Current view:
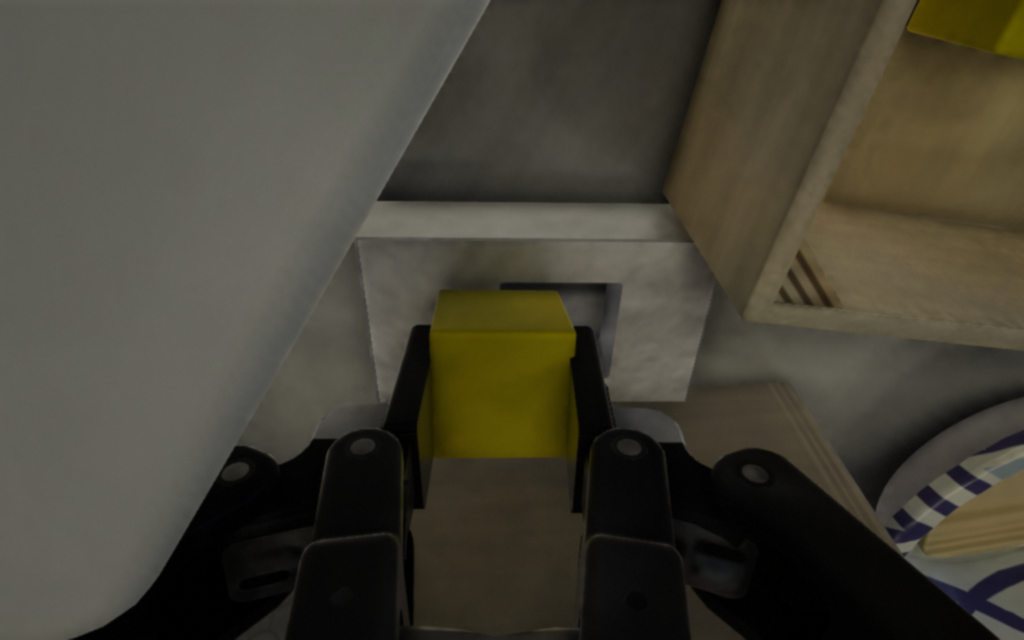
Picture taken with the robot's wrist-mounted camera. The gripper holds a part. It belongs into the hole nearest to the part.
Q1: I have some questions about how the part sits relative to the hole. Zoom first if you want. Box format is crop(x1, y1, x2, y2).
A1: crop(310, 140, 690, 520)
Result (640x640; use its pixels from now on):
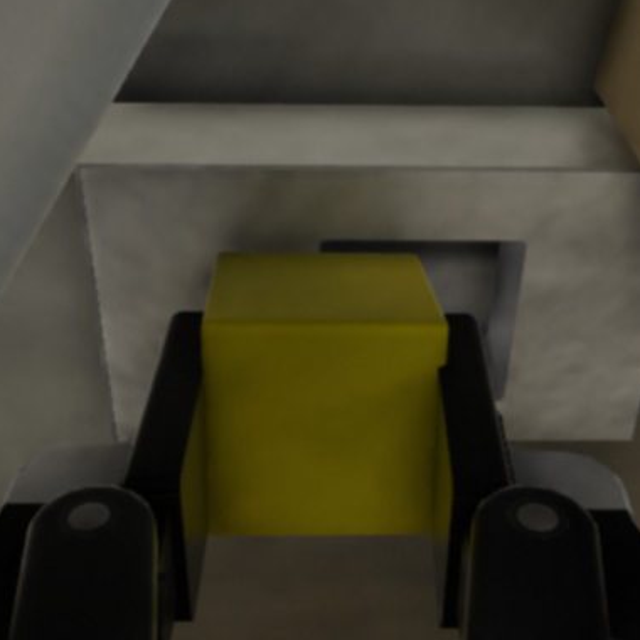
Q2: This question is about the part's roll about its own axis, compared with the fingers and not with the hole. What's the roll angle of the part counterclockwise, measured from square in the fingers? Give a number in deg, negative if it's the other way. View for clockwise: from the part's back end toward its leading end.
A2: -1
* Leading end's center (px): (316, 344)
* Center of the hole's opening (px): (416, 325)
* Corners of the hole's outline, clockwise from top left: (319, 239), (527, 240), (503, 401), (317, 401)
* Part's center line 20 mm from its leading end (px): (321, 400)
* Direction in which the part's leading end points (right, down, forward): [-0.06, -0.34, 0.94]
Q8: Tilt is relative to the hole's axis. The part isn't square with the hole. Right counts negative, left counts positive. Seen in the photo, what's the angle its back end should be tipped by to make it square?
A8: 3°
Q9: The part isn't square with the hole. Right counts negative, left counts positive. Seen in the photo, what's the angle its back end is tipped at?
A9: -3°
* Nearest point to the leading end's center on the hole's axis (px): (420, 347)
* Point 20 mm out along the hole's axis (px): (430, 406)
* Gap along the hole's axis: 6 mm
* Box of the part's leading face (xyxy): [216, 249, 418, 432]
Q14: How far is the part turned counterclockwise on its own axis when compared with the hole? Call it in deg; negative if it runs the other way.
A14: -1
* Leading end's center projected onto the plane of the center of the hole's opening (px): (315, 322)
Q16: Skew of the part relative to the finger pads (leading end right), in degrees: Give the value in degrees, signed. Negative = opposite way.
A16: -4
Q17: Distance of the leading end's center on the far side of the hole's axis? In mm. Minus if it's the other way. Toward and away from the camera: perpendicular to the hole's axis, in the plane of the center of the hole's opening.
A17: -2
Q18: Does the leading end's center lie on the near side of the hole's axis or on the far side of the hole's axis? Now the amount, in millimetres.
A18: 2 mm to the near side
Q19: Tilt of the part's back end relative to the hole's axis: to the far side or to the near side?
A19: Near side
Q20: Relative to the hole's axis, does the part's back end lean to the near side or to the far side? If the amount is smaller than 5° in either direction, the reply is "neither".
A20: Near side
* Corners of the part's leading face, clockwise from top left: (216, 249), (418, 251), (408, 432), (219, 432)
